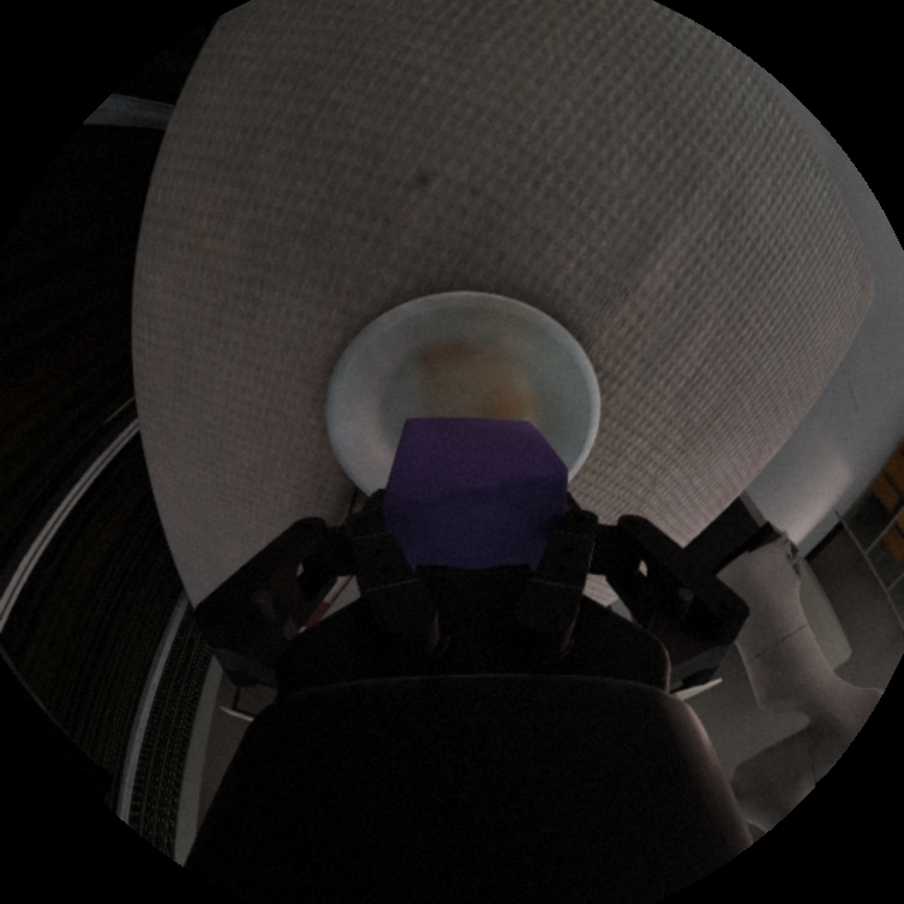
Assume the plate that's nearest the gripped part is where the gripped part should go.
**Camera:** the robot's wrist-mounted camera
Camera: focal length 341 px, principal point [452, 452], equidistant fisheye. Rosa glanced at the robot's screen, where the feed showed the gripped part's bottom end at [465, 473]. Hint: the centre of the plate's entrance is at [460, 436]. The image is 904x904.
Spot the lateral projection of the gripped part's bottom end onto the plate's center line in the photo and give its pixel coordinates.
[462, 466]
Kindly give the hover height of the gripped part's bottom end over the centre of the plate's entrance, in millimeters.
28.7 mm
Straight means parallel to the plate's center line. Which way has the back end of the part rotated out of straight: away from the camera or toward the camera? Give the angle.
Toward the camera, 6°
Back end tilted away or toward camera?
toward
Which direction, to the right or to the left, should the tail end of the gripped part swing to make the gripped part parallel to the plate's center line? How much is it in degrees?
right, 1°
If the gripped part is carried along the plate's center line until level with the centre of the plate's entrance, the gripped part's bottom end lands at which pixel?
[464, 442]
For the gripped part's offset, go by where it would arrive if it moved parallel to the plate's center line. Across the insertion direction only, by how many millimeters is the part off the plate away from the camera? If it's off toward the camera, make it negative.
+4.9 mm
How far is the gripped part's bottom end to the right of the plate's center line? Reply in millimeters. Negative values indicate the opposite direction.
1.8
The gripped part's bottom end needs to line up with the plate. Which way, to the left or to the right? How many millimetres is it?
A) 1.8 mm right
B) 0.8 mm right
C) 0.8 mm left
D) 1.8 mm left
D
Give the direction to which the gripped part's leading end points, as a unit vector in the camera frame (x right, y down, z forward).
[0.01, -0.52, 0.85]
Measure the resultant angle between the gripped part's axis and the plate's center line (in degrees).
6°
